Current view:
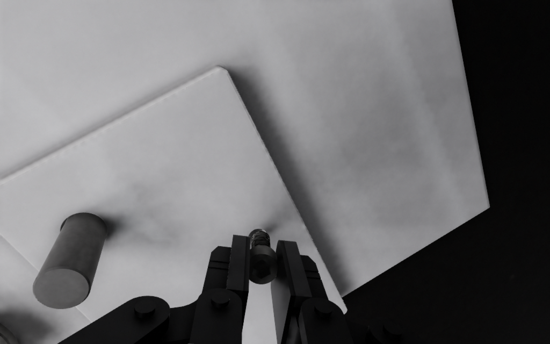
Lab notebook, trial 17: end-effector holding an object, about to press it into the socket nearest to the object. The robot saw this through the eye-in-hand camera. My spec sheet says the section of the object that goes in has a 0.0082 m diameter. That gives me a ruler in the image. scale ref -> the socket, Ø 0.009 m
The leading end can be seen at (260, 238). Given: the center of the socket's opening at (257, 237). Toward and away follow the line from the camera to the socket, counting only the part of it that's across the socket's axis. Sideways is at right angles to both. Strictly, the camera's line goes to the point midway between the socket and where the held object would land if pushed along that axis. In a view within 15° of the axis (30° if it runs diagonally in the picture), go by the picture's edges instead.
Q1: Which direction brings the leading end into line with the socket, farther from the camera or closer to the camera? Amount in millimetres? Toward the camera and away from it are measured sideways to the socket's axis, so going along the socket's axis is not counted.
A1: 2.6 mm farther
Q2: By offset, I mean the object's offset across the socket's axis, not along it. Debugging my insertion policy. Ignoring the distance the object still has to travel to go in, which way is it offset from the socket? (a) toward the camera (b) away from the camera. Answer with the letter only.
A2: a
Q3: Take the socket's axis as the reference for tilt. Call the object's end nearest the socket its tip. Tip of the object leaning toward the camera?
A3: No
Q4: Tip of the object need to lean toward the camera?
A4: Yes
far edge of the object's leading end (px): (264, 246)
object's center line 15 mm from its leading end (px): (261, 253)
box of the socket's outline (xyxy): [248, 229, 266, 245]
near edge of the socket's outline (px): (254, 230)
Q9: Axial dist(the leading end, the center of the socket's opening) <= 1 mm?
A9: no
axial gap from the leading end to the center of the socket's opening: 5.8 mm
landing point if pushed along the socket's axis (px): (257, 232)
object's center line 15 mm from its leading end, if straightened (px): (269, 257)
